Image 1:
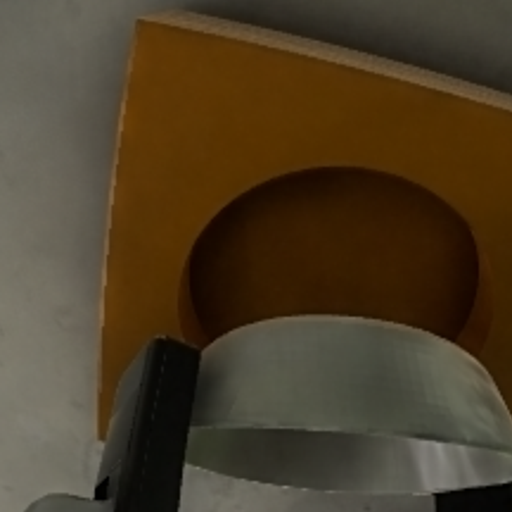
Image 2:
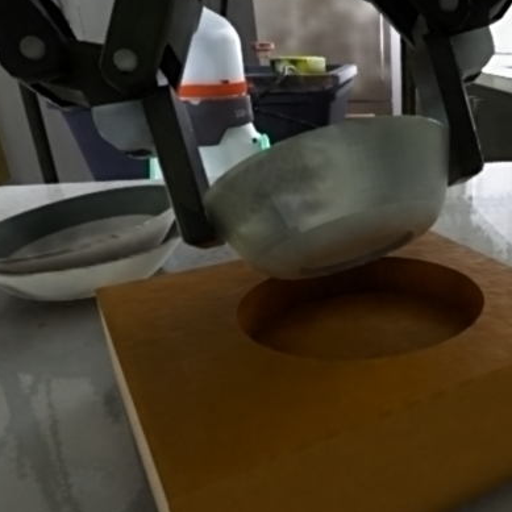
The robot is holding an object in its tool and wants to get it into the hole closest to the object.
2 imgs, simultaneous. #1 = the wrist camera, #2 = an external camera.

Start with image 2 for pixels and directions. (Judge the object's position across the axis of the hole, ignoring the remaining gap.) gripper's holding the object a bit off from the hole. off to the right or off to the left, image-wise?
to the left

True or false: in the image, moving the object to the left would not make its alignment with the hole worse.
False

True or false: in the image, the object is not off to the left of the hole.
False

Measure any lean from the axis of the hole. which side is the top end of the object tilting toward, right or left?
left

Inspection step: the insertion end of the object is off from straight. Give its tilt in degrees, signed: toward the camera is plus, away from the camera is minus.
31°

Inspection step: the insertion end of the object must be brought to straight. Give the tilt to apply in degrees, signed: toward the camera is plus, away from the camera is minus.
-31°

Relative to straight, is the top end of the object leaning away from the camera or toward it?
It leans 31 degrees away from the camera.
